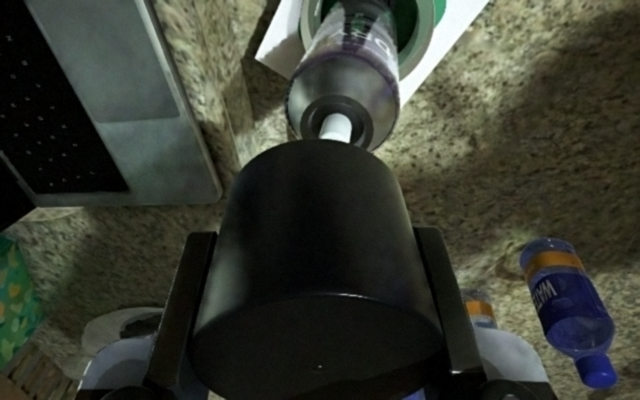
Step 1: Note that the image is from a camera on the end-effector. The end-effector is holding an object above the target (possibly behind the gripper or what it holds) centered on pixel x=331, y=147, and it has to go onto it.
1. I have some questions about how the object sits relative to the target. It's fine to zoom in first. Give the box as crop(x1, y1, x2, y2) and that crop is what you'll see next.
crop(210, 80, 450, 320)
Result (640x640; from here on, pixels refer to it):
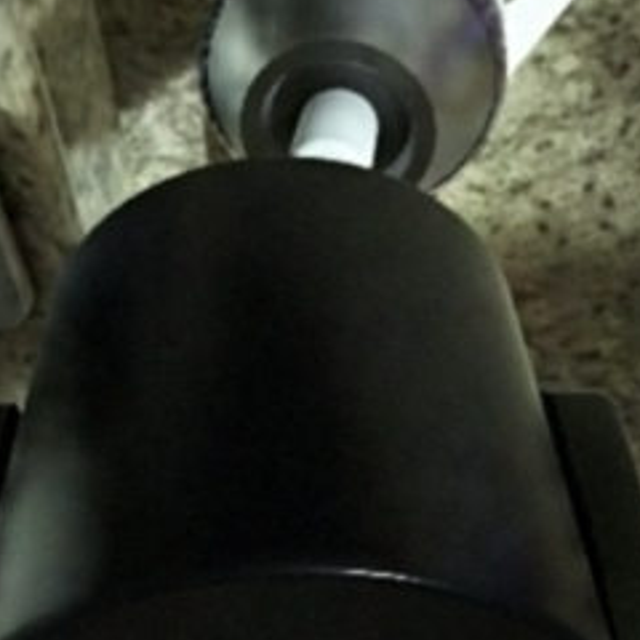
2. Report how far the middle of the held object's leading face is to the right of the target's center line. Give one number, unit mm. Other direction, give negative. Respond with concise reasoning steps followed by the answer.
Leading end at (281, 353), target at (325, 181)
Gap along the axis ≈ 37.8 mm
Pushed straight on, it lands at (324, 180)
Its miss has a component of 0.7 px left
Scale that way ≈ 7.1 px/mm
Offset = 0.7 / 7.1 = 0.1 mm
=> -0.1
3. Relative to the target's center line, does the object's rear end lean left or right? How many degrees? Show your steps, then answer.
Leading end at (281, 353)
30 mm back along its center line: (284, 583)
If it were straight, that would be at (228, 573)
The difference has a component of 57.5 px right
At about 11.32 px/mm, that's 57.5 / 11.32 = 5.1 mm
Its rear end leans asin(5.1 / 30) = 10° that way, so its leading end points left
=> Right, 10°
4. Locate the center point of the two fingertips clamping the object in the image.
(282, 437)
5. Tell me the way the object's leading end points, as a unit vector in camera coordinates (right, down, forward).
[-0.02, -0.65, 0.76]
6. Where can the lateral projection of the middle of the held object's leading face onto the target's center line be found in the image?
(282, 354)
